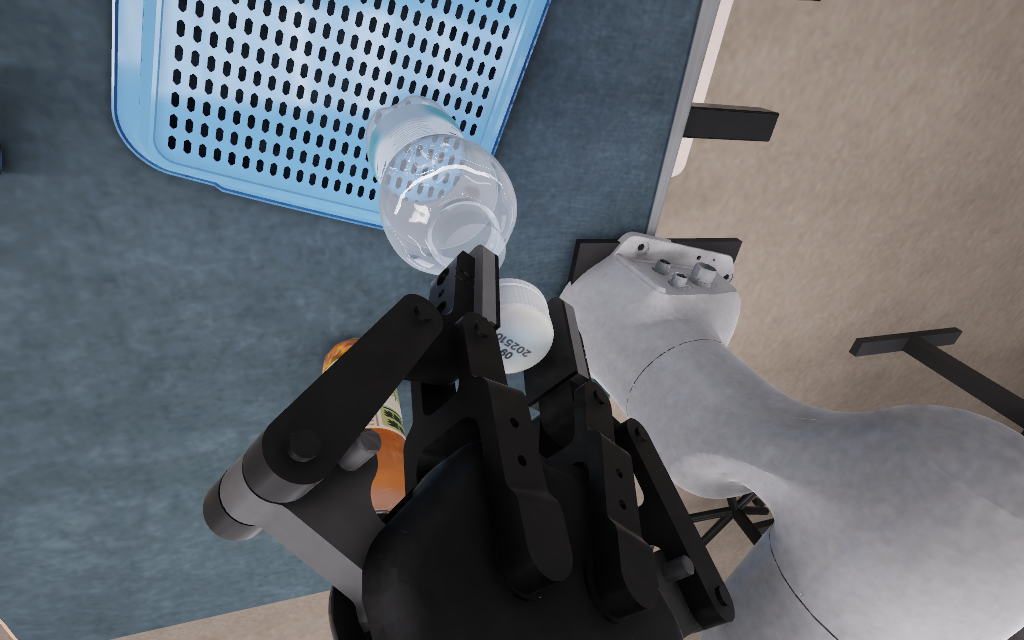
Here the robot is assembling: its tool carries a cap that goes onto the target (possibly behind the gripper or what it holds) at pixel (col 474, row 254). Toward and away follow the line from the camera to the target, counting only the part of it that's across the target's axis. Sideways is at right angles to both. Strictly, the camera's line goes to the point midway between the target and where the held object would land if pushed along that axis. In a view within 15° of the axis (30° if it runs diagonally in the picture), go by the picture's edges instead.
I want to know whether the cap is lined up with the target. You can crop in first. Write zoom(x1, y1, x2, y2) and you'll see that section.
zoom(330, 200, 560, 430)
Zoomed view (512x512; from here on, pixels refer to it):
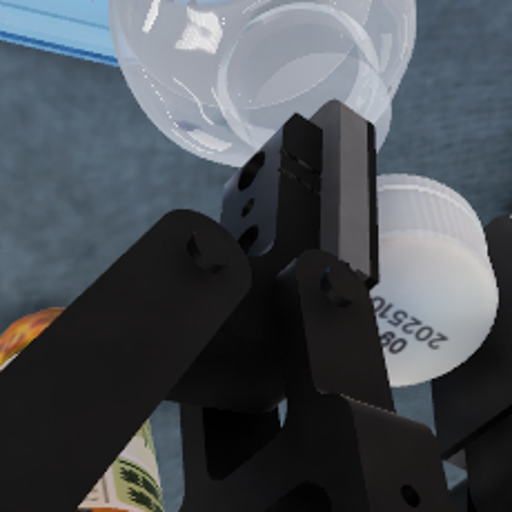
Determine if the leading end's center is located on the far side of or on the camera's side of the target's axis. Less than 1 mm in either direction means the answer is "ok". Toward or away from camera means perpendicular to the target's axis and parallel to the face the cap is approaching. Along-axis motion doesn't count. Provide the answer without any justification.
far side
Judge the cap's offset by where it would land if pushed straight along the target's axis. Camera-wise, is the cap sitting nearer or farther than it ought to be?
farther
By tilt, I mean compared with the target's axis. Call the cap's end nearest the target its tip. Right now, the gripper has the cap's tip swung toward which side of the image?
Right
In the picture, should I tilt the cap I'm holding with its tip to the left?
Yes
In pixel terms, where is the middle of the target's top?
(321, 121)
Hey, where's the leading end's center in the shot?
(388, 256)
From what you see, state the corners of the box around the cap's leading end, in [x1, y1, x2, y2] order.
[291, 173, 484, 332]
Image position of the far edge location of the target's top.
(351, 175)
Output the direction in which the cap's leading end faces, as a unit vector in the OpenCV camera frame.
[-0.15, -0.58, 0.80]
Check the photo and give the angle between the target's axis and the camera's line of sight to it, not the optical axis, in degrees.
30°
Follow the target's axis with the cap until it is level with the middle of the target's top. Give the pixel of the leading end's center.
(342, 172)
